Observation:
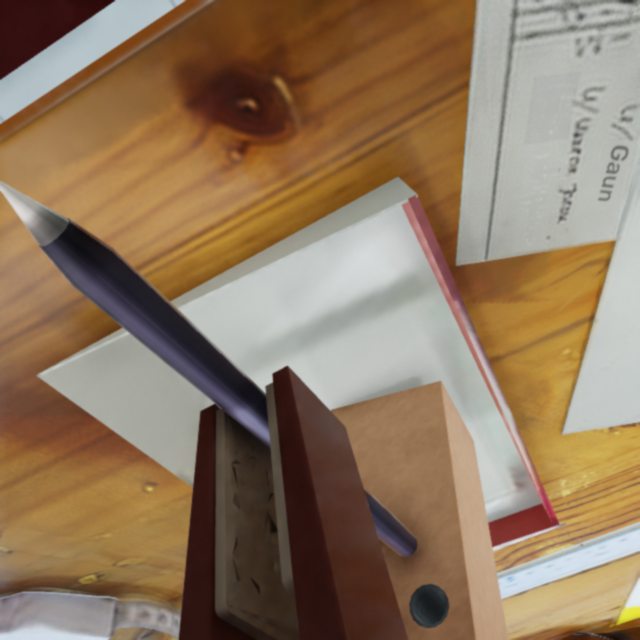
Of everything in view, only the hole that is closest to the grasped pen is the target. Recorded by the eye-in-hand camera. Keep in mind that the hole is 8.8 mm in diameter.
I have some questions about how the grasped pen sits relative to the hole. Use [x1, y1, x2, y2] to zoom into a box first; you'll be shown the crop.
[290, 400, 530, 640]
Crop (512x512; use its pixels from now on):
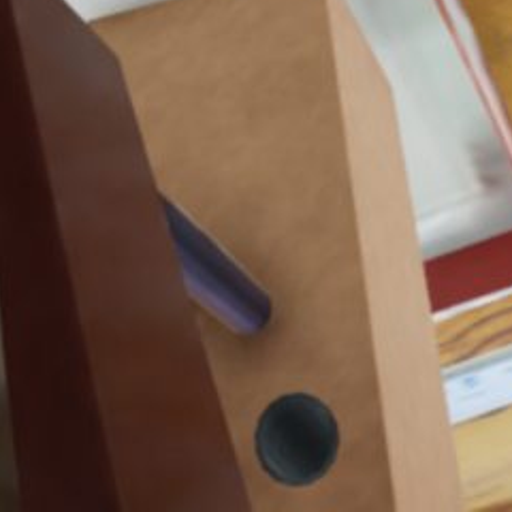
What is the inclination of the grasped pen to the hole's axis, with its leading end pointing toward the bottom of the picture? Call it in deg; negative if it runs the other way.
-2
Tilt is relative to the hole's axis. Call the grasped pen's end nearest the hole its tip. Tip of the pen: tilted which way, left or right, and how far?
3° to the right
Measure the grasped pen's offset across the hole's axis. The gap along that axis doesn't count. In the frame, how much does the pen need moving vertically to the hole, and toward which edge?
15.8 mm, toward the bottom edge
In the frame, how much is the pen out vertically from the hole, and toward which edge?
15.8 mm, toward the top edge
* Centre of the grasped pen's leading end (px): (251, 311)
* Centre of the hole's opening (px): (296, 438)
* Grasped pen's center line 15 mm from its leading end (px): (201, 267)
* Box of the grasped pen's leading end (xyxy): [228, 286, 275, 337]
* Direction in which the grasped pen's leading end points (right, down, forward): [0.50, 0.61, 0.62]
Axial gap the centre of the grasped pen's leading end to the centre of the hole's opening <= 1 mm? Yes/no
Yes
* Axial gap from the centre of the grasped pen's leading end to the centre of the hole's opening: 0.6 mm
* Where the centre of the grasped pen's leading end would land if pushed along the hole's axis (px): (253, 313)
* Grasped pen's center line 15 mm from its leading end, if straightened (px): (207, 261)
